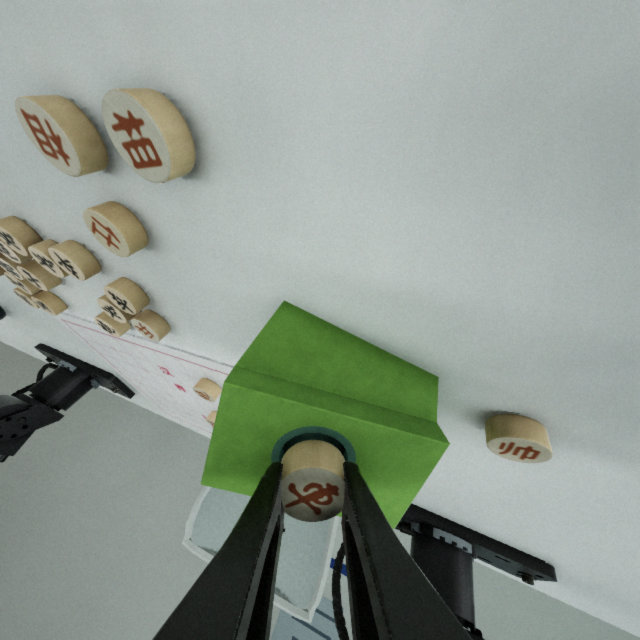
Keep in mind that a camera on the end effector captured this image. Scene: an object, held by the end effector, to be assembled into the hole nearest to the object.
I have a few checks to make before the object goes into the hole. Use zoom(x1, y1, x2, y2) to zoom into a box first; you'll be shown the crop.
zoom(250, 400, 370, 520)
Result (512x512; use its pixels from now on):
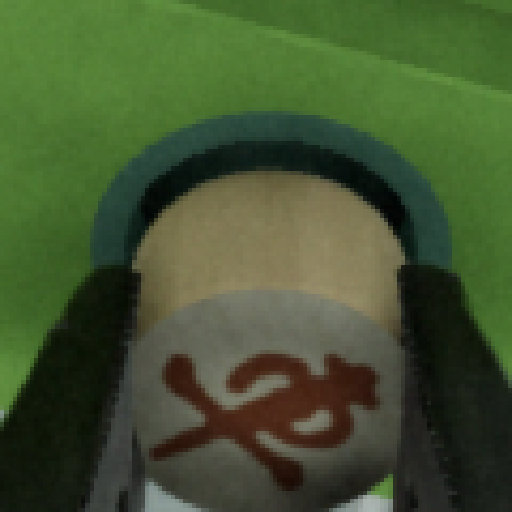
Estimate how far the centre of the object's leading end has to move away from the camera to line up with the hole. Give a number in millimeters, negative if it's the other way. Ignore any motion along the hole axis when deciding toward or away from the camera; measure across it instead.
1.0
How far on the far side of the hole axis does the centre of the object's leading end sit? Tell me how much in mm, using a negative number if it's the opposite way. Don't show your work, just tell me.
-1.0
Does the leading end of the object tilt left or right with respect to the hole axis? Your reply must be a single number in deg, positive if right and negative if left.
-1
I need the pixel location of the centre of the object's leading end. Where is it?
[270, 275]
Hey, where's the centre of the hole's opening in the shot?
[271, 255]
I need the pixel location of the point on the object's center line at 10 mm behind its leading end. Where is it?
[267, 382]
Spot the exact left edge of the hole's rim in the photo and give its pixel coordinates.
[123, 251]
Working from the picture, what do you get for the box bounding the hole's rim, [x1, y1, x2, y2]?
[124, 140, 417, 360]
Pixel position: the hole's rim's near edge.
[275, 139]
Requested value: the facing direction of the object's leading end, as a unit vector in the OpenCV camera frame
[-0.01, -0.29, 0.96]
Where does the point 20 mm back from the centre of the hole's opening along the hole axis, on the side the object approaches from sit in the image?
[262, 491]
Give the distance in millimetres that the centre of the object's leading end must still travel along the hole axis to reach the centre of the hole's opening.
2.8 mm
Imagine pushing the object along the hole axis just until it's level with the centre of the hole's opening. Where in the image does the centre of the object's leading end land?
[271, 248]
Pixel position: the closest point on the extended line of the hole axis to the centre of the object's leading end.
[270, 283]
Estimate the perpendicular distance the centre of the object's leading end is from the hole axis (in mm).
1.0 mm
